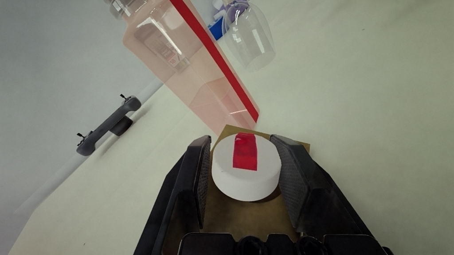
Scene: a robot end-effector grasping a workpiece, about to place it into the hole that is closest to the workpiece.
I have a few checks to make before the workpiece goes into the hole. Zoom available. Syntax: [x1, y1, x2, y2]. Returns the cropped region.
[160, 85, 330, 255]
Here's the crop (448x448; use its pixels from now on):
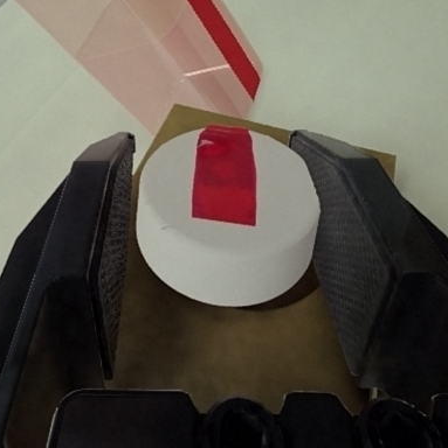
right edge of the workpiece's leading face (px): x=313, y=234
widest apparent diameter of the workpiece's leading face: 178 px
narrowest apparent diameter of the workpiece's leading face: 139 px
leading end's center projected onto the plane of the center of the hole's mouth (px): x=224, y=233
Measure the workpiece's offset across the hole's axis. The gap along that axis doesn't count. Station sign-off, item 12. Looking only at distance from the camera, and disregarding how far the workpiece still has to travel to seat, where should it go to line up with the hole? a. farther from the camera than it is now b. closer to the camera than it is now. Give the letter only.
a
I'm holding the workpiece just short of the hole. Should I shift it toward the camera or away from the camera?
I should shift it away from the camera.
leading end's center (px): x=224, y=224
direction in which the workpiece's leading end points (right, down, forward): [-0.01, 0.81, 0.58]
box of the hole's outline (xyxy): [164, 154, 339, 310]
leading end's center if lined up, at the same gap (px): x=250, y=212
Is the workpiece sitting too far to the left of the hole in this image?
Yes
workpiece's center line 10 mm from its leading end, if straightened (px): x=223, y=201
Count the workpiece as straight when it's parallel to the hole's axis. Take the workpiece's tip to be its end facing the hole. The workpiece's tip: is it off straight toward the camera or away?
Toward, by 12°.
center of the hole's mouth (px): x=250, y=221
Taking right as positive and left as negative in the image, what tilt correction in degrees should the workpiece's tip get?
5°
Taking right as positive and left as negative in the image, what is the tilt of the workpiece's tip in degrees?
-5°
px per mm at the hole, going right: 4.2
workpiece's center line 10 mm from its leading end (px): x=227, y=193
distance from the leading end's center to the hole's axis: 7.0 mm
